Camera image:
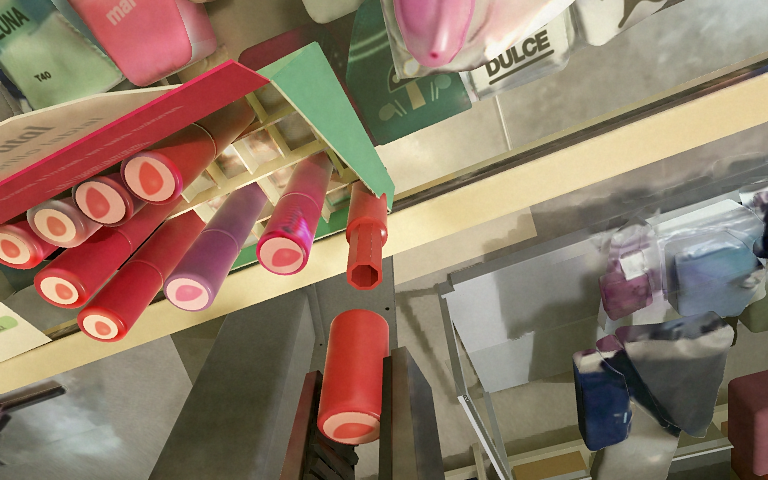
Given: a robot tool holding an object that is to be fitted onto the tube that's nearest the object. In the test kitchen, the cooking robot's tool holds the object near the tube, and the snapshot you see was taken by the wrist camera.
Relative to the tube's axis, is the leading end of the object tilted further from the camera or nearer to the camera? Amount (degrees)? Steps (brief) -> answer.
If it were straight, the object would be seen about 43° from end-on
It's seen about 49° from end-on
Its rear end leans 49 - 43 = 6° further from the camera, so its leading end points nearer to the camera
=> Nearer, 6 deg
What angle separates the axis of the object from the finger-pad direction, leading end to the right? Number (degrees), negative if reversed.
0
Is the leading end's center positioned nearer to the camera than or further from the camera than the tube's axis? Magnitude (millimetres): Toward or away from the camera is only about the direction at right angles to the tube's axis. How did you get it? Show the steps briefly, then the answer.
Leading end at [359, 328], tube at [364, 276]
Gap along the axis ≈ 25.0 mm
Pushed straight on, it lands at [363, 277]
Its miss has a component of 1.1 px further from the camera
Scale that way ≈ 2.35 px/mm
Offset = 1.1 / 2.35 = 0.5 mm
=> Further, 0.5 mm
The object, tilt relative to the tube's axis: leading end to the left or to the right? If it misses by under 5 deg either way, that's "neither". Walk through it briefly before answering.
Leading end at [359, 328]
30 mm back along its center line: [352, 428]
If it were straight, that would be at [354, 420]
The difference has a component of 0.7 px to the left
At about 4.34 px/mm, that's 0.7 / 4.34 = 0.2 mm
Its rear end leans asin(0.2 / 30) = 0° that way
=> neither
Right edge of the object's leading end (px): [388, 329]
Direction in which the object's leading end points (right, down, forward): [0.01, -0.60, 0.80]
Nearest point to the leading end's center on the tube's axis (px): [361, 327]
